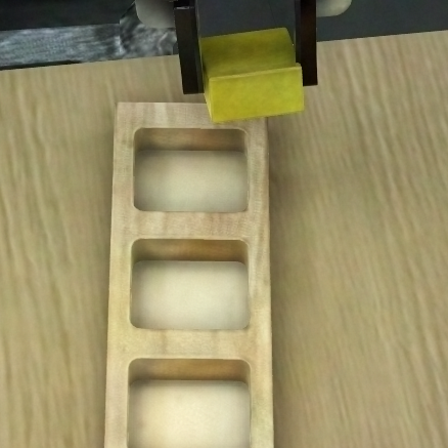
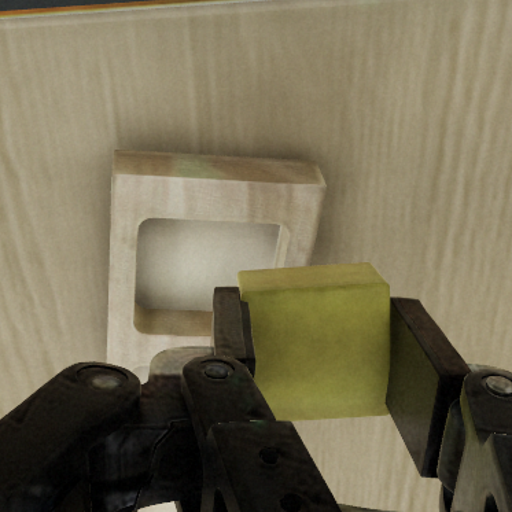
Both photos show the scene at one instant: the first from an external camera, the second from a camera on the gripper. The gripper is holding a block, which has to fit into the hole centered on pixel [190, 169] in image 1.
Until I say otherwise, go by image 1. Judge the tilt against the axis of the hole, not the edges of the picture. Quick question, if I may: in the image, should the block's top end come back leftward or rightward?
It should come back 5° rightward.

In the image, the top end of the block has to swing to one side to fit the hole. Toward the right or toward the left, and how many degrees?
Toward the right, 5°

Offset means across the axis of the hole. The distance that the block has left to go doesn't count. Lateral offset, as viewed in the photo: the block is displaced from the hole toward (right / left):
Right

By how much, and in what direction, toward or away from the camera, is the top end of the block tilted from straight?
18° away from the camera

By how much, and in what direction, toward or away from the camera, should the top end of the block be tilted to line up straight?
18° toward the camera

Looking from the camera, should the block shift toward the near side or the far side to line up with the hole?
Near side

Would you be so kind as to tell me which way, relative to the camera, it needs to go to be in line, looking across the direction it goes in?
Toward the camera

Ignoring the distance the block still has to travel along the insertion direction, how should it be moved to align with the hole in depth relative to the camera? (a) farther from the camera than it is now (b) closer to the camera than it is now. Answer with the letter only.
b

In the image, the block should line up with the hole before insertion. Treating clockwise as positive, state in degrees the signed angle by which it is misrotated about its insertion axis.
-9°

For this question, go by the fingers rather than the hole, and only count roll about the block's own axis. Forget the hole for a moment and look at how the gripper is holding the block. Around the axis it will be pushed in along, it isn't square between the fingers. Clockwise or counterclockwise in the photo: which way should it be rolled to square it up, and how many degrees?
clockwise, 7 degrees
